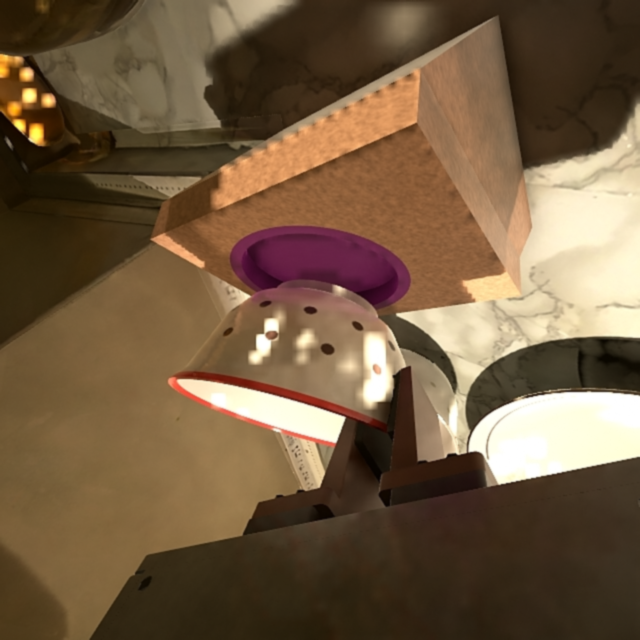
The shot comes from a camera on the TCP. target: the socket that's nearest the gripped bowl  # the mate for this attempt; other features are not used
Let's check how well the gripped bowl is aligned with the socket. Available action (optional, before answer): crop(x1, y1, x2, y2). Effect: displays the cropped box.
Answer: crop(210, 170, 500, 460)
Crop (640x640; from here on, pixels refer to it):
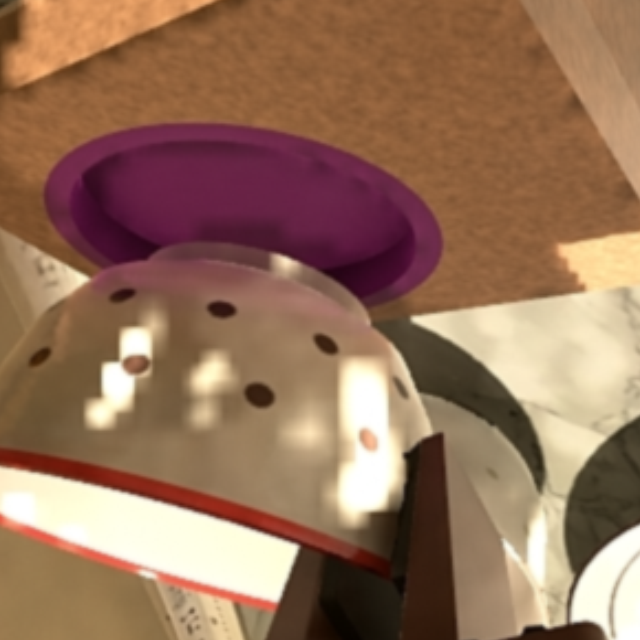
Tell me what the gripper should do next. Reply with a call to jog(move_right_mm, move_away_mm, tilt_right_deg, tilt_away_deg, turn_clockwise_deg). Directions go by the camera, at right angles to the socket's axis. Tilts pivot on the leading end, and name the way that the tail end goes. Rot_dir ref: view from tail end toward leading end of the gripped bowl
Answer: jog(-5.4, -14.8, 7, 1, 0)
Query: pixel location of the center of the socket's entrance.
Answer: (241, 238)
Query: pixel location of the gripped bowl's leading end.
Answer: (255, 303)
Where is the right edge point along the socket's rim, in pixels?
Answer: (411, 263)
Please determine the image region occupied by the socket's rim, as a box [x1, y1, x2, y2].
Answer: [69, 141, 415, 308]
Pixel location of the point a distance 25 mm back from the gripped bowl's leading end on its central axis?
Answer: (226, 402)
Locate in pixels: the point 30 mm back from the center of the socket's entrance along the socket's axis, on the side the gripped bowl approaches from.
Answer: (221, 366)
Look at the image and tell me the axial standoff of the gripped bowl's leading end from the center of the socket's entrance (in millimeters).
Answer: 8
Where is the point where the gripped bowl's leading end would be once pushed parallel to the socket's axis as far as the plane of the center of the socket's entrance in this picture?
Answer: (260, 270)
